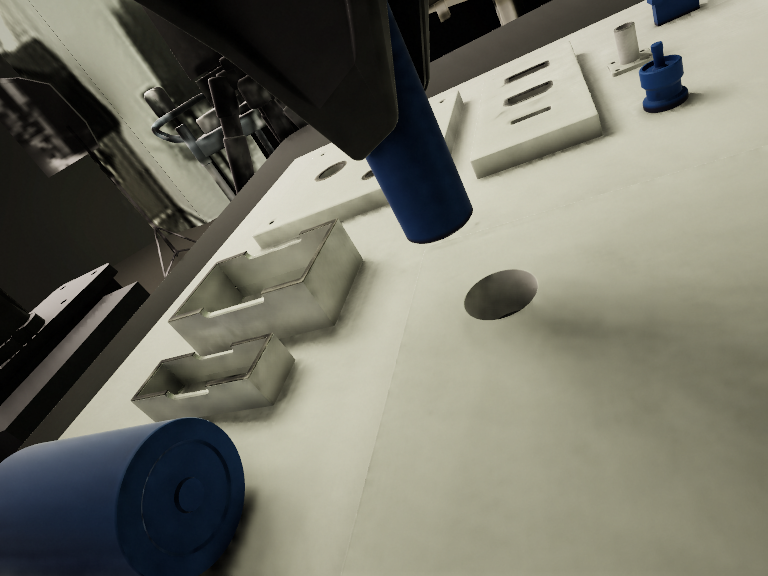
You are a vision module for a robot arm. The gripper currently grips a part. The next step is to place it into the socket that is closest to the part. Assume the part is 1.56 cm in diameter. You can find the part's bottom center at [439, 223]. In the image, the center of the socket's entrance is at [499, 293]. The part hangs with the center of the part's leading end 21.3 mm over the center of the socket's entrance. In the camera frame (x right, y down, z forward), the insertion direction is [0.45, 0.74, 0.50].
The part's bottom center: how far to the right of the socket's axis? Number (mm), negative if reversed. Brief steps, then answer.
Bottom at [439, 223], socket at [499, 293]
Gap along the axis ≈ 21.3 mm
Pushed straight in, it lands at [473, 294]
Its miss has a component of 23.9 px left
Scale that way ≈ 4.28 px/mm
Offset = 23.9 / 4.28 = 5.6 mm
Answer: -5.6

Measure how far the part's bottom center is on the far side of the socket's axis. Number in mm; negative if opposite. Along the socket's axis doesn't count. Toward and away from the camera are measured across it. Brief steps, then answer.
Bottom at [439, 223], socket at [499, 293]
Gap along the axis ≈ 21.3 mm
Pushed straight in, it lands at [473, 294]
Its miss has a component of 9.0 px to the far side
Scale that way ≈ 2.51 px/mm
Offset = 9.0 / 2.51 = 3.6 mm
Answer: 3.6

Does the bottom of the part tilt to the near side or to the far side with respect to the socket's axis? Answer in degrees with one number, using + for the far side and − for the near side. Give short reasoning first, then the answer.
If it were straight, the part would be seen about 64° from end-on
It's seen about 64° from end-on
Its top leans 64 - 64 = 0°
Answer: 0

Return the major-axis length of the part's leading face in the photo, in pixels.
72 px

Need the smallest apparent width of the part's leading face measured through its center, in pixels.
31 px

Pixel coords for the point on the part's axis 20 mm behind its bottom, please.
[401, 140]

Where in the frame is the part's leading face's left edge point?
[407, 238]

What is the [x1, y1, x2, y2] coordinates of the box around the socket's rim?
[464, 269, 537, 319]

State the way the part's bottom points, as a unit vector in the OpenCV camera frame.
[0.44, 0.75, 0.49]
